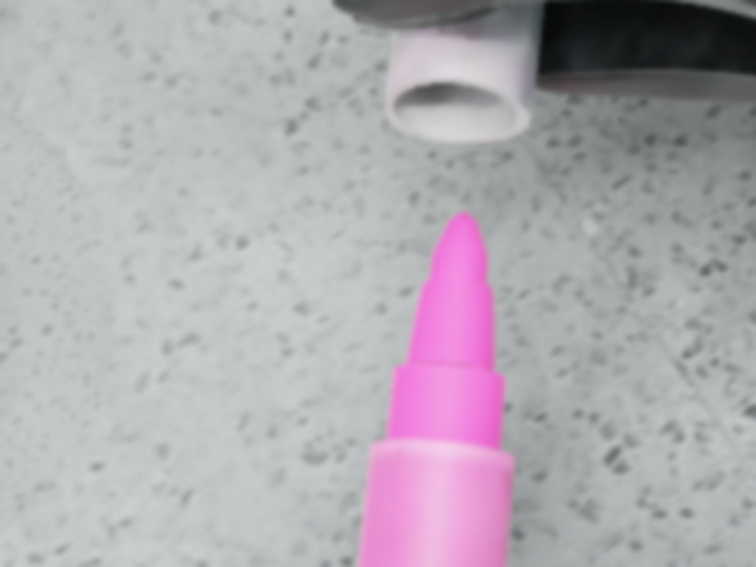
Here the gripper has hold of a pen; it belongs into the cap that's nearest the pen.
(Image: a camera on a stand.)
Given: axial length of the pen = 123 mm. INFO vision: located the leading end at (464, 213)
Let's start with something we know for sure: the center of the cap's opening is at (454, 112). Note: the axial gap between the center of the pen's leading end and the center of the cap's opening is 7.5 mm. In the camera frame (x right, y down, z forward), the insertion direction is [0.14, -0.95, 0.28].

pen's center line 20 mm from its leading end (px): (447, 401)
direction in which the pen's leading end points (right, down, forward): [0.11, -0.98, 0.15]
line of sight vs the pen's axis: 75 degrees
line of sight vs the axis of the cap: 63 degrees
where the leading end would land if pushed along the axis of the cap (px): (471, 149)
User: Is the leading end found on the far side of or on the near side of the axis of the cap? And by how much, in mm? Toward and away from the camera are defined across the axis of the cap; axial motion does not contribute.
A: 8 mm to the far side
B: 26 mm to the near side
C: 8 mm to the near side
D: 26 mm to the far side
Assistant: A
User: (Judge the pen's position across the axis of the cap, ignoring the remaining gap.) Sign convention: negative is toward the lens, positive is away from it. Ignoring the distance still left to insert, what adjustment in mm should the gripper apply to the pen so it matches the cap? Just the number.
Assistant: -8
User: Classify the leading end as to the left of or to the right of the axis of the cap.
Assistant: right
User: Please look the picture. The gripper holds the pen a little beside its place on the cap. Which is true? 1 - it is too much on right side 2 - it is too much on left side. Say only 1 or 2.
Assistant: 1
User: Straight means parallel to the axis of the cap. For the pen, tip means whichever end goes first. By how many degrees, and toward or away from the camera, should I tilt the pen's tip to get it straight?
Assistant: 8 degrees, away from the camera.
